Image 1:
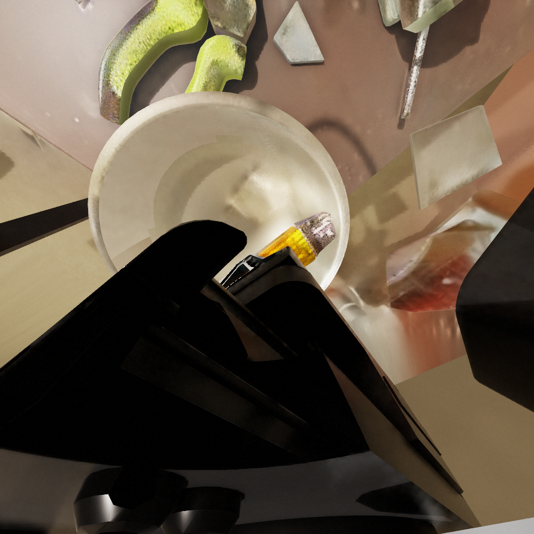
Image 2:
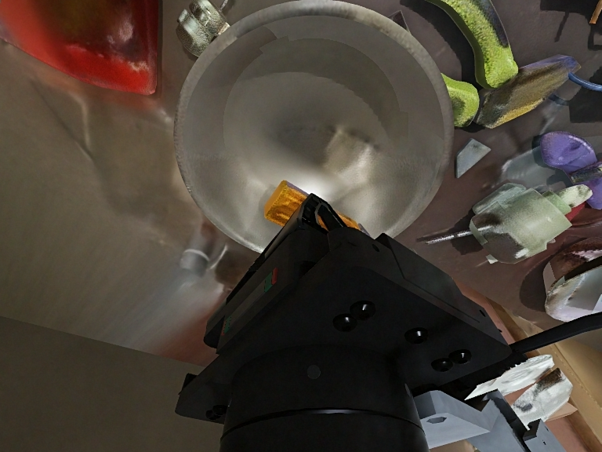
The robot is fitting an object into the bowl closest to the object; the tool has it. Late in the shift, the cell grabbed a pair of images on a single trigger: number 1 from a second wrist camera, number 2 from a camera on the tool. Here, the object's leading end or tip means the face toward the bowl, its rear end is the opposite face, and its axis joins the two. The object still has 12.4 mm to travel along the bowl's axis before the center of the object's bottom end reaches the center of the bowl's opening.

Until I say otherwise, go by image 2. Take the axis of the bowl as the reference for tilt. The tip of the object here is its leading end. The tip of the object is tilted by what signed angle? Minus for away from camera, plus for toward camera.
-1.6°

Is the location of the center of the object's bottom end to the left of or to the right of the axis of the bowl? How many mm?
Right, 7.5 mm

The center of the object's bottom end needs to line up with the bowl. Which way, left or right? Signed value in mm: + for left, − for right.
+7.5

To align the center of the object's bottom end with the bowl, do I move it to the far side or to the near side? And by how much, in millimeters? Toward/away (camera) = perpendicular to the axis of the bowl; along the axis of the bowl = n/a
Near side, 28.9 mm

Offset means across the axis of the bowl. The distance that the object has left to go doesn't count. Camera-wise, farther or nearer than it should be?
Farther

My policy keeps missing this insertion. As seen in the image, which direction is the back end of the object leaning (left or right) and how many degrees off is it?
Right, 9.7 degrees

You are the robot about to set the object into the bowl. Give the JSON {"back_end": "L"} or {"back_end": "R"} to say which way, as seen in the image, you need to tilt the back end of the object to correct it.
{"back_end": "L"}

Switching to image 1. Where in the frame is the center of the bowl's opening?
(232, 253)

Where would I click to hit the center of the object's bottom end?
(276, 259)

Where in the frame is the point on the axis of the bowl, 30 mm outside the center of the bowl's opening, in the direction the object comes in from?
(229, 277)

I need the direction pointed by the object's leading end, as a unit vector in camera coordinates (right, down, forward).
[-0.11, -0.37, 0.92]

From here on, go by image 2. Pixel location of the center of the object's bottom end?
(323, 221)

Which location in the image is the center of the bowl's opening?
(310, 175)

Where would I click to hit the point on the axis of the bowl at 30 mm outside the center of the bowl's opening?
(310, 201)

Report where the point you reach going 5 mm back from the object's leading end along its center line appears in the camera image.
(325, 225)

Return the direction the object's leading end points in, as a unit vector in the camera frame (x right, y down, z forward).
[-0.14, -0.61, 0.78]

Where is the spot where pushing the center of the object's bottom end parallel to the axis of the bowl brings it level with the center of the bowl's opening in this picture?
(323, 210)

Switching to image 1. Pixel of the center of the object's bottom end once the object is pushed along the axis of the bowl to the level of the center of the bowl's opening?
(273, 250)
